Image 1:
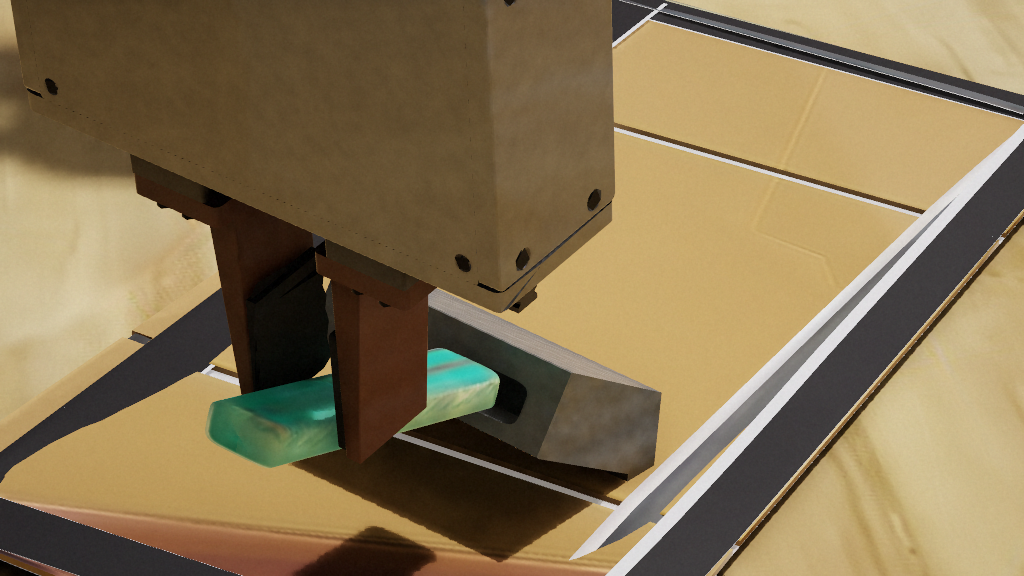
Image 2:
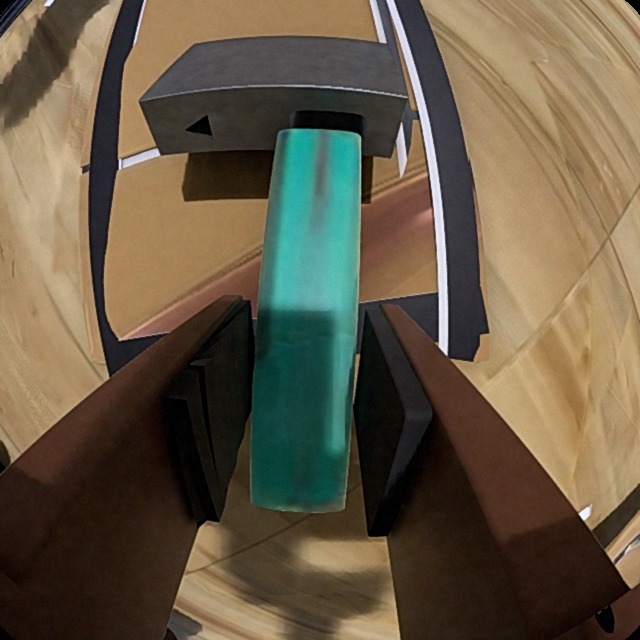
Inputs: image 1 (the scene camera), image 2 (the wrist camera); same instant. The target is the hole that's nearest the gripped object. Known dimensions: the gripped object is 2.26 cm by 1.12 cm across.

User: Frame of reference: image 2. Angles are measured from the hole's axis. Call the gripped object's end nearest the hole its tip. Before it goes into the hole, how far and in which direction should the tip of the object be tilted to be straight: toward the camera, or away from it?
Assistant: 15° away from the camera

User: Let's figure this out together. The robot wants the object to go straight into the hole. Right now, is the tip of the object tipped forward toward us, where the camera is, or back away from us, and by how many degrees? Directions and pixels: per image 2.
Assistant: Forward toward us, 15 degrees.

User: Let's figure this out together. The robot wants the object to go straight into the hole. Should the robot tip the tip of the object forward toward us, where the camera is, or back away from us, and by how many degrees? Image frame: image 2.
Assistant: Back away from us, 15 degrees.

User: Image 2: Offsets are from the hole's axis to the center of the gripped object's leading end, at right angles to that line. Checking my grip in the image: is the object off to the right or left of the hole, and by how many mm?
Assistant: Left, 2.3 mm

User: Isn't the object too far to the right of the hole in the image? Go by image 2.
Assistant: No

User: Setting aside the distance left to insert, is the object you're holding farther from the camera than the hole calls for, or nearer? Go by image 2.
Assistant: Nearer

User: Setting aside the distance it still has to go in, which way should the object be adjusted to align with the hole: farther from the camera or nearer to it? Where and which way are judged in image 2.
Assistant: Farther

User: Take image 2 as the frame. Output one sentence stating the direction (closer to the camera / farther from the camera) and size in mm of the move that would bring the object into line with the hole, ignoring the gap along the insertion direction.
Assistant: Move it 2.2 mm farther from the camera.
